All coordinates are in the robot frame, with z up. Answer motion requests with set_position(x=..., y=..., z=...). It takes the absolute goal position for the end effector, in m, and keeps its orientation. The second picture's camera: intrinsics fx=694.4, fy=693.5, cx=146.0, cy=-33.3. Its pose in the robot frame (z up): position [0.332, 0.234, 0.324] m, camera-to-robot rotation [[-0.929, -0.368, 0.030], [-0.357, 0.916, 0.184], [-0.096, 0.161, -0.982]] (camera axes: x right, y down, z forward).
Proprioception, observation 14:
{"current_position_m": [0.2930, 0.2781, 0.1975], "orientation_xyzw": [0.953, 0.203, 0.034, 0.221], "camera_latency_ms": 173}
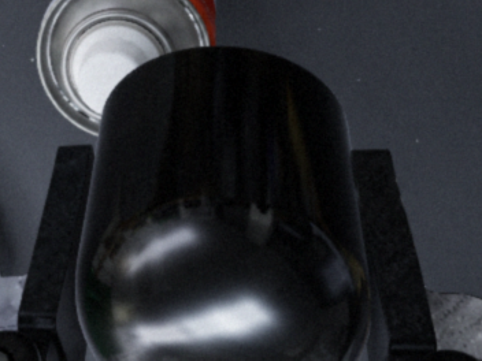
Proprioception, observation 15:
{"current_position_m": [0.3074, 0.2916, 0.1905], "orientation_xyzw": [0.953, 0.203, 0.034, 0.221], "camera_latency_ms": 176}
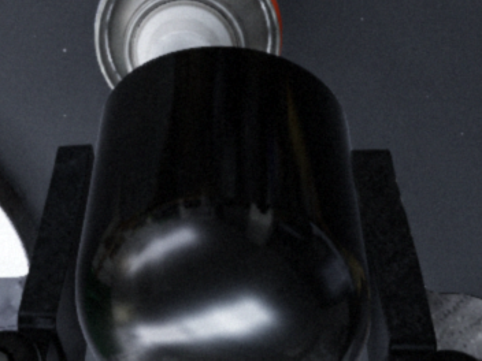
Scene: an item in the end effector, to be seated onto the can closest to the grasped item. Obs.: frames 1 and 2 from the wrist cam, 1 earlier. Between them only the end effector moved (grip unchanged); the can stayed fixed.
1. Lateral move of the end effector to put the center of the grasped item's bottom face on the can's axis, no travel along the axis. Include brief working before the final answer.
Now at [0.3074, 0.2916, 0.1905]
Move by [0.0124, -0.0064, 0.0000]
x: 0.3074 + 0.0124 = 0.3198
y: 0.2916 - 0.0064 = 0.2852
z: 0.1905 + 0.0000 = 0.1905
Answer: set_position(x=0.3198, y=0.2852, z=0.1905)
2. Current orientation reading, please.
[0.953, 0.203, 0.034, 0.221]
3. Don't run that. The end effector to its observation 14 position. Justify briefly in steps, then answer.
Now at [0.3074, 0.2916, 0.1905]
Move by [-0.0144, -0.0135, 0.0070]
x: 0.3074 - 0.0144 = 0.2930
y: 0.2916 - 0.0135 = 0.2781
z: 0.1905 + 0.0070 = 0.1975
Answer: set_position(x=0.2930, y=0.2781, z=0.1975)
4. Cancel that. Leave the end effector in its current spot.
set_position(x=0.3074, y=0.2916, z=0.1905)
